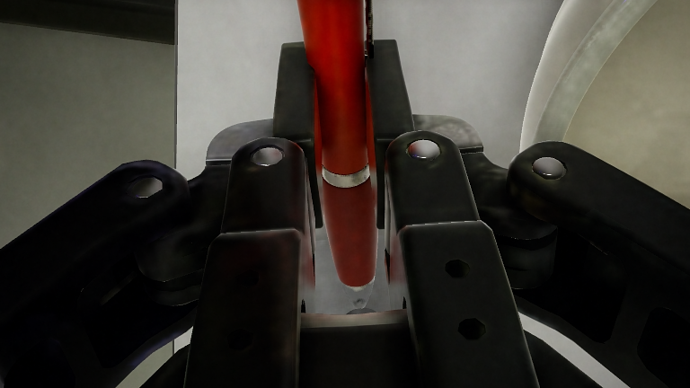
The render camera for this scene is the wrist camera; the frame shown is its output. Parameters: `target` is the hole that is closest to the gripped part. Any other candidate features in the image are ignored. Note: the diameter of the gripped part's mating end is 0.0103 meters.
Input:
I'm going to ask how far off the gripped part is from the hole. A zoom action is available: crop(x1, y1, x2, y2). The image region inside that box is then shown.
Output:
crop(280, 150, 480, 350)
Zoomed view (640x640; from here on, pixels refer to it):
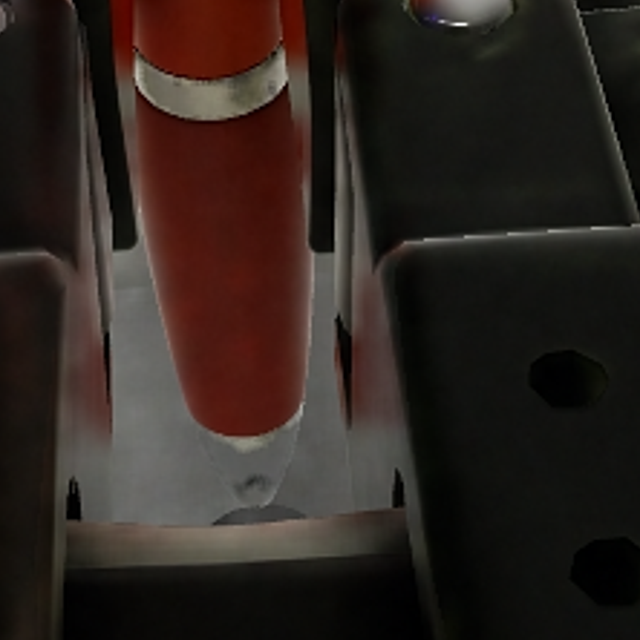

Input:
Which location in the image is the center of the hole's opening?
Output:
(261, 554)

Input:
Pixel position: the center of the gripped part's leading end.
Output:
(254, 496)

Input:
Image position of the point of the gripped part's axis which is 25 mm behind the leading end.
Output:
(236, 309)

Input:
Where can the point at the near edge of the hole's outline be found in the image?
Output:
(267, 606)

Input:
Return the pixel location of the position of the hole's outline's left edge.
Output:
(195, 562)

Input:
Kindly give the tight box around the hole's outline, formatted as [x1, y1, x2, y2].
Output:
[195, 504, 327, 607]

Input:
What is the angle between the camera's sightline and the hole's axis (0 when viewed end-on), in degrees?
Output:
40°

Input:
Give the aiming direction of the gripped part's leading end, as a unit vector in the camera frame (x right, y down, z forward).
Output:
[0.07, 0.72, 0.69]

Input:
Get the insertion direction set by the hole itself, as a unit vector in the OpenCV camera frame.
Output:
[0.10, 0.77, 0.63]

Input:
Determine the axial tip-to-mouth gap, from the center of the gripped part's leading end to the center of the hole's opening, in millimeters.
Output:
8 mm

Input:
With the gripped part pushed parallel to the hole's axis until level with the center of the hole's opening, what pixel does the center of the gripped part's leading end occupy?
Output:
(261, 551)

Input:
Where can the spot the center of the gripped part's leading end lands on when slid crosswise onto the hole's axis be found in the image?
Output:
(254, 499)

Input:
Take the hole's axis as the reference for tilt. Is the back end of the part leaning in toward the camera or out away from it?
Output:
toward

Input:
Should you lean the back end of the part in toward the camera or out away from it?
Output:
away

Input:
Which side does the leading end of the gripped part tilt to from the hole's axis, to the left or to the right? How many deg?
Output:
Left, 1°

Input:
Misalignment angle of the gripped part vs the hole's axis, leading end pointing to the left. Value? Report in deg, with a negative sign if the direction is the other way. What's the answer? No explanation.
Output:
1
